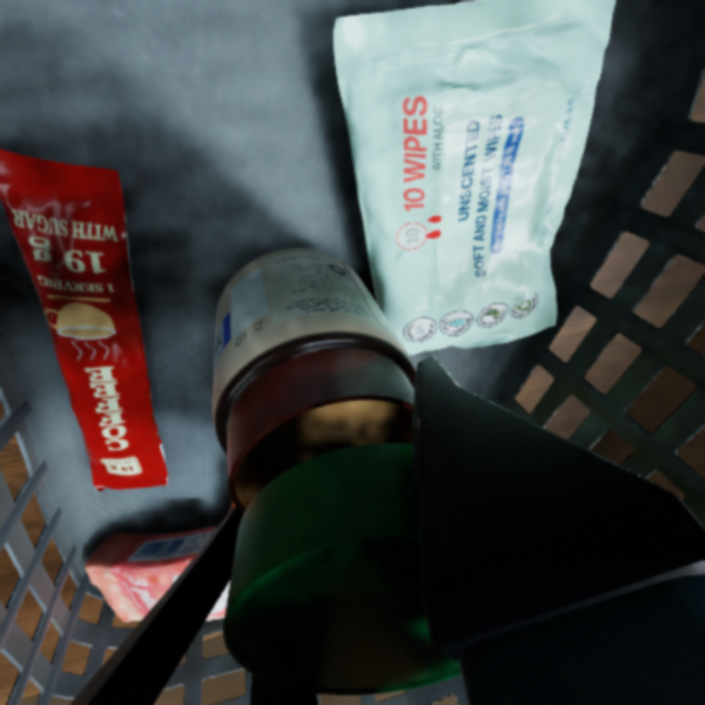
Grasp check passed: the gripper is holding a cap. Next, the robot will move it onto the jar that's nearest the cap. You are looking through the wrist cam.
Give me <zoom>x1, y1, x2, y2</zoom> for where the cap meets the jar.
<zoom>220, 265, 660, 705</zoom>
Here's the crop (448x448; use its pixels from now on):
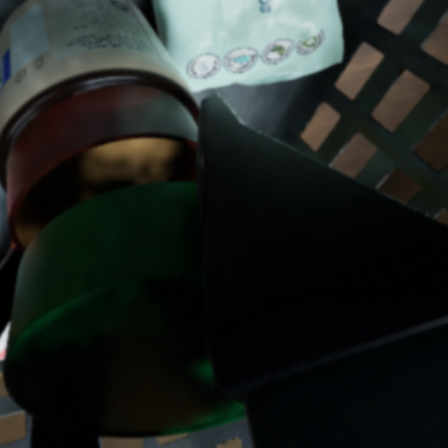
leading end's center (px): (156, 280)
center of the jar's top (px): (120, 210)
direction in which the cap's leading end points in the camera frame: [-0.08, -0.51, 0.85]
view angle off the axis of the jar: 57.3 degrees
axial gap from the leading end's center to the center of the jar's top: 19 mm
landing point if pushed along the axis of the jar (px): (136, 215)
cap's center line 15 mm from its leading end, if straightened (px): (177, 346)
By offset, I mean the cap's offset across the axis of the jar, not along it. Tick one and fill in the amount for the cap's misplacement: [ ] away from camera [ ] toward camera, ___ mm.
Away from camera, 5 mm
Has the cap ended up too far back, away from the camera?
Yes
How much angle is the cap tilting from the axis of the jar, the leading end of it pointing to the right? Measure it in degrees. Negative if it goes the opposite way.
9.0
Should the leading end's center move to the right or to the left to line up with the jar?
left
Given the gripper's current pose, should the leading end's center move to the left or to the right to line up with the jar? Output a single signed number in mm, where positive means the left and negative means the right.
4
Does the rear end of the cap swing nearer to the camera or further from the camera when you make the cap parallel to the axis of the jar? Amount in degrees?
9.7 degrees further
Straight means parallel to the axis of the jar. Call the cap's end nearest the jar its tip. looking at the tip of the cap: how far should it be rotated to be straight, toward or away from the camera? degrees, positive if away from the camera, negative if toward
-9.7°
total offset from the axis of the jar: 6 mm
